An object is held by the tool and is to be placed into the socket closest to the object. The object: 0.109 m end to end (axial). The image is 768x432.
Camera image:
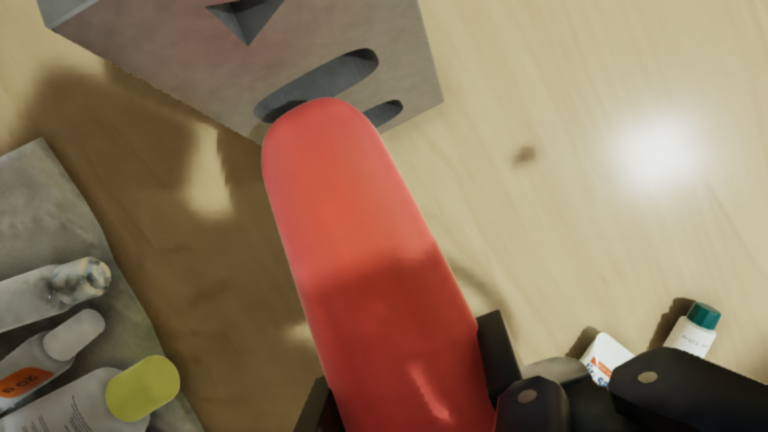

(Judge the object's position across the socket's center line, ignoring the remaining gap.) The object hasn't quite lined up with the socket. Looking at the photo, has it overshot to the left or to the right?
It has overshot to the left.
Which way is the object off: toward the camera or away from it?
Toward the camera, 7.0 mm.
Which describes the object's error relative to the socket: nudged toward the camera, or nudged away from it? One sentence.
It's nudged toward the camera.
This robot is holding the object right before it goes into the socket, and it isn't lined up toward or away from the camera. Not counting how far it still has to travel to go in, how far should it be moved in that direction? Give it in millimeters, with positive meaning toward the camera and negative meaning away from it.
-7.0 mm
